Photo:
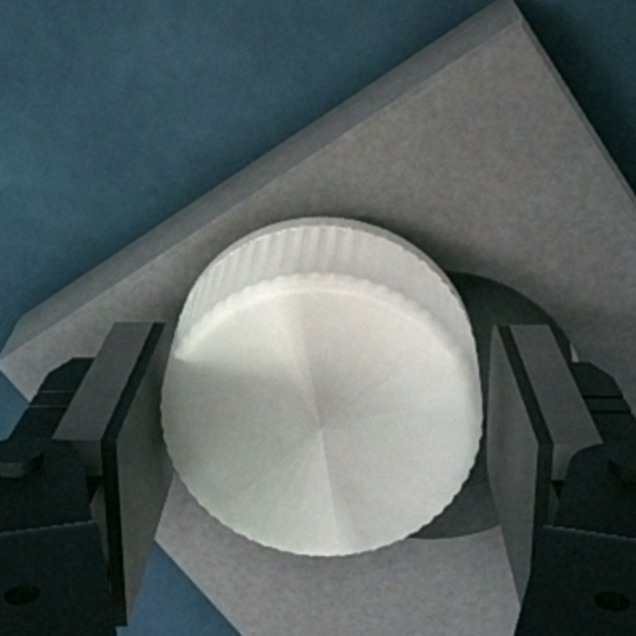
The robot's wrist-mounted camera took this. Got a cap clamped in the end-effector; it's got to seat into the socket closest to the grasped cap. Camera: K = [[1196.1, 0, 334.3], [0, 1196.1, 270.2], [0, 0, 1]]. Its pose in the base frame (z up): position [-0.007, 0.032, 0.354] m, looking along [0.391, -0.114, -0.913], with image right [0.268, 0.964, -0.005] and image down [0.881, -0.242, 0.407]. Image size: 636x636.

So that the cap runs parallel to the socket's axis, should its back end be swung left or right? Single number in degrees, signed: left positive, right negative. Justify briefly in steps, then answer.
Leading end at [325, 356]
10 mm back along its center line: [324, 391]
If it were straight, that would be at [324, 392]
The difference has a component of 0.7 px left
At about 7.72 px/mm, that's 0.7 / 7.72 = 0.1 mm
Its back end leans asin(0.1 / 10) = 1° that way, so its leading end points right
=> -1

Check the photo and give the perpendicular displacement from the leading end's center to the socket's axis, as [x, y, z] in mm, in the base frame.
[14.3, 11.8, 0.0]

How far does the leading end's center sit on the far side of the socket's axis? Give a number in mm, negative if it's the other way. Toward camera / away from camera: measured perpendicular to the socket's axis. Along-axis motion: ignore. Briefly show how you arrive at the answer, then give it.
Leading end at [325, 356], socket at [432, 411]
Gap along the axis ≈ 3.1 mm
Pushed straight in, it lands at [326, 345]
Its miss has a component of 72.2 px closer to the camera
Scale that way ≈ 6.21 px/mm
Offset = 72.2 / 6.21 = 11.6 mm
=> -11.6

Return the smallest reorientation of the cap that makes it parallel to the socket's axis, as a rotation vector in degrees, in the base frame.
[0, 1, 0]

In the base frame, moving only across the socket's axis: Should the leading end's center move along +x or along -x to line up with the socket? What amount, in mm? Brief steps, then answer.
Move right ≈ 14.4 mm, along [0.20, 0.98, 0.00]
Move farther from the camera ≈ 11.6 mm, along [0.98, -0.20, 0.00]
x: 14.4 × 0.2 + 11.6 × 0.98 = 14.2 mm
=> +x, 14.2 mm

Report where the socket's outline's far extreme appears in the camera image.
[437, 539]

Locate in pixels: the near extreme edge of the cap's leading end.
[314, 215]

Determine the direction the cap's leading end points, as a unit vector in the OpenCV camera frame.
[0.02, -0.40, 0.92]

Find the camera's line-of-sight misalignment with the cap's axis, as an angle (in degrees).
28°

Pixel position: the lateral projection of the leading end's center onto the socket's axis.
[434, 423]
